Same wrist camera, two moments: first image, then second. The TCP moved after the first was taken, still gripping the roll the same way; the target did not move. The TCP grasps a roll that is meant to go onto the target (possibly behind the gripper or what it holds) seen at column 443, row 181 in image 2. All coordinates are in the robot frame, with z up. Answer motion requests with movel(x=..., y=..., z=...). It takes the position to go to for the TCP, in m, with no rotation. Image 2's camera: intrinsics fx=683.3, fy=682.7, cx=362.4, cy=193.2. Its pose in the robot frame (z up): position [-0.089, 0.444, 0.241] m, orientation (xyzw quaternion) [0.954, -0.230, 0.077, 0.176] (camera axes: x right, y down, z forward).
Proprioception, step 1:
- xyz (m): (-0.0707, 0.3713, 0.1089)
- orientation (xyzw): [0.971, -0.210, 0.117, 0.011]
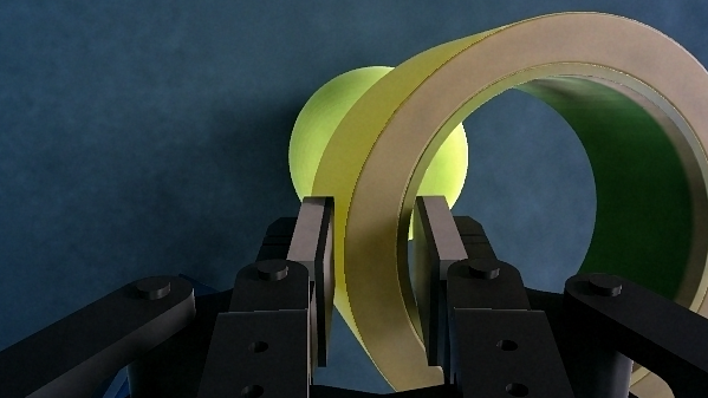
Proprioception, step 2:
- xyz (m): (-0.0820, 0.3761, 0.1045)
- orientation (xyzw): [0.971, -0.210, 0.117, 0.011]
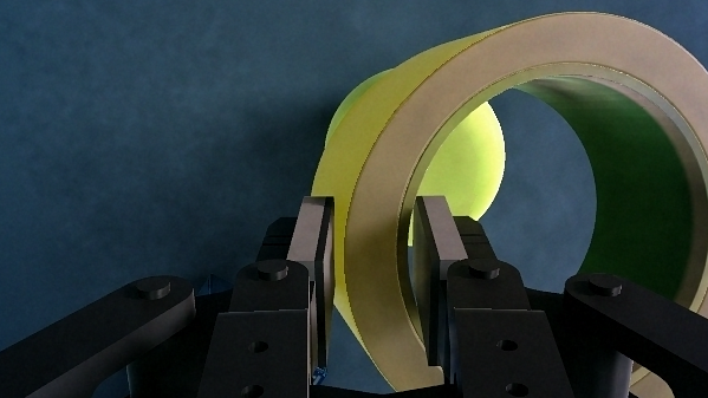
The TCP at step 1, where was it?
(-0.0707, 0.3713, 0.1089)
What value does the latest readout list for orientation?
[0.971, -0.210, 0.117, 0.011]
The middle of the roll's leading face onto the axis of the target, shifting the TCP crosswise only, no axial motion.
movel(x=-0.0856, y=0.3821, z=0.1045)
